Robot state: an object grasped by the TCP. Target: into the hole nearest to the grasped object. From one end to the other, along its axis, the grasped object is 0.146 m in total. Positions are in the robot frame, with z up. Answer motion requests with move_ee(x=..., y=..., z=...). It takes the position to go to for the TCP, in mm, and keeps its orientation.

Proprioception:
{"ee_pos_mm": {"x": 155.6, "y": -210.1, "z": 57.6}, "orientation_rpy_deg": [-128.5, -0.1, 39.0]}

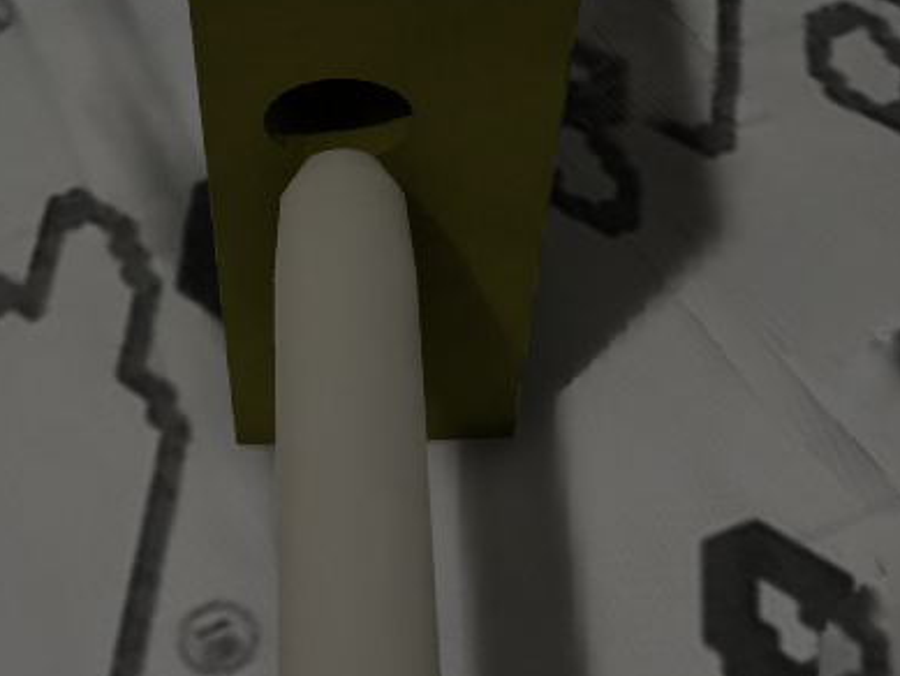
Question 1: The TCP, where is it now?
{"x": 155.6, "y": -210.1, "z": 57.6}

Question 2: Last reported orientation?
[-128.5, -0.1, 39.0]

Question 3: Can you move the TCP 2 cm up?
move_ee(x=155.6, y=-210.1, z=77.6)
